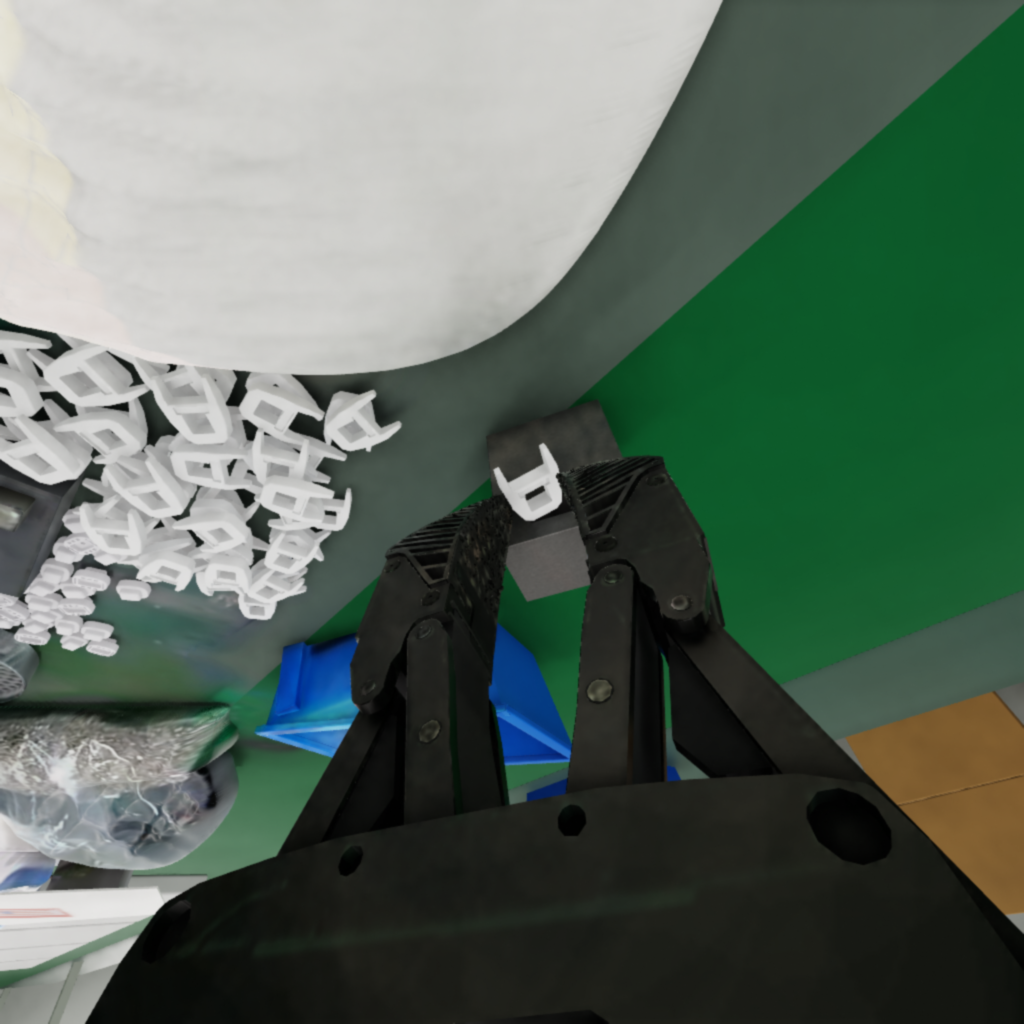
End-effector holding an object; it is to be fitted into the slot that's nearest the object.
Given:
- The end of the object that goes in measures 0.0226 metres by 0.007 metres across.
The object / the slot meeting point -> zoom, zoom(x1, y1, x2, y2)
zoom(470, 400, 630, 560)
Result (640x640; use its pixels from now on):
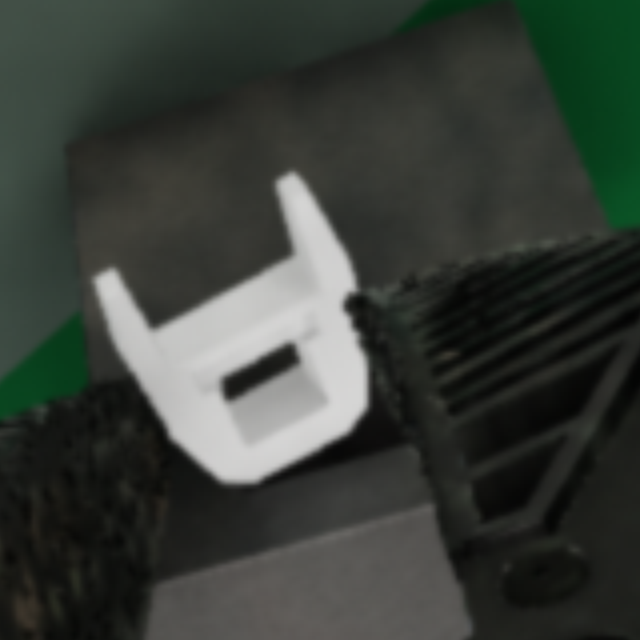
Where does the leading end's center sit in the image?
(289, 438)
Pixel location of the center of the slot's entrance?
(338, 428)
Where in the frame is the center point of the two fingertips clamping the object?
(244, 330)
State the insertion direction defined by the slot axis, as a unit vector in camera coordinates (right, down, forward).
[0.31, 0.64, 0.70]
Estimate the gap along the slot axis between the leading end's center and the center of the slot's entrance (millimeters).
1
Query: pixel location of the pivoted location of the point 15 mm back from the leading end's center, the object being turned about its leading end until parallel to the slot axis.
(248, 340)
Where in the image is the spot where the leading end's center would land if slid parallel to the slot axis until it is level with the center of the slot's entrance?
(293, 447)
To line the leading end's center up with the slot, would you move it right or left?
Right
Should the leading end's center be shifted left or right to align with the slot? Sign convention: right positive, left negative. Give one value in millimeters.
+5
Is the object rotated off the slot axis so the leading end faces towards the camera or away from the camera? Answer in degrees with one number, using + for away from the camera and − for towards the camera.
+4
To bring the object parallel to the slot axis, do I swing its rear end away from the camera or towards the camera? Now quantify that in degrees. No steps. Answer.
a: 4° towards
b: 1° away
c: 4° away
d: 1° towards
c
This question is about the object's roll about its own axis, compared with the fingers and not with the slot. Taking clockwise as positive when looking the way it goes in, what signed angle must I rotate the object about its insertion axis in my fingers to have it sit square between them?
15°
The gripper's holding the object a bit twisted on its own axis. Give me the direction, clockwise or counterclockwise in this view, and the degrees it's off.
Counterclockwise, 15°
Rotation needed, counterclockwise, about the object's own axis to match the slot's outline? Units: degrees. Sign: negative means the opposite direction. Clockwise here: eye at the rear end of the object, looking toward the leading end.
-15
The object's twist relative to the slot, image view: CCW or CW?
CCW
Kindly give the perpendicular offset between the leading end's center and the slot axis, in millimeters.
5
